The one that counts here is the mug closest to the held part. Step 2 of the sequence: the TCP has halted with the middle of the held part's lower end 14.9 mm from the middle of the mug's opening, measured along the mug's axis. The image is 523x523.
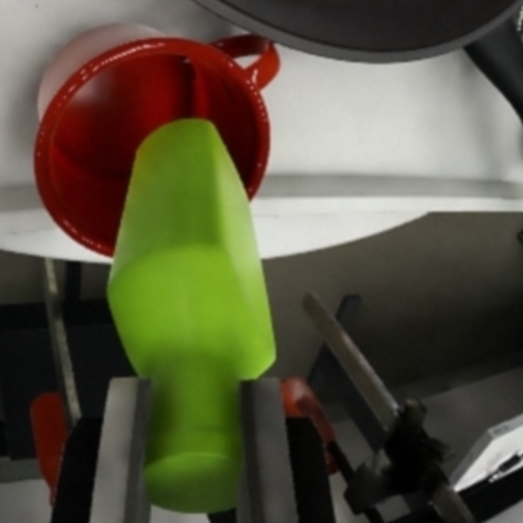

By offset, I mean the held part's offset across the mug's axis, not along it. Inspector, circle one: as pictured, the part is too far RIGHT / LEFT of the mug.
Right
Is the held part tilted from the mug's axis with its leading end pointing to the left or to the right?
Right
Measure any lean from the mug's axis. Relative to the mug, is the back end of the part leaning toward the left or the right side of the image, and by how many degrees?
Toward the left side, 18.8 degrees
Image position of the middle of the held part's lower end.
(194, 176)
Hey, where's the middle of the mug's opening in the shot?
(159, 162)
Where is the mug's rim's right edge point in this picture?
(261, 150)
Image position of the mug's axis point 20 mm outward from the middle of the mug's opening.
(175, 185)
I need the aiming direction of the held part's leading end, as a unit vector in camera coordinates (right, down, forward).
[0.03, -0.62, 0.78]
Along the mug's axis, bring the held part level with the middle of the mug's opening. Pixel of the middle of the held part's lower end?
(181, 160)
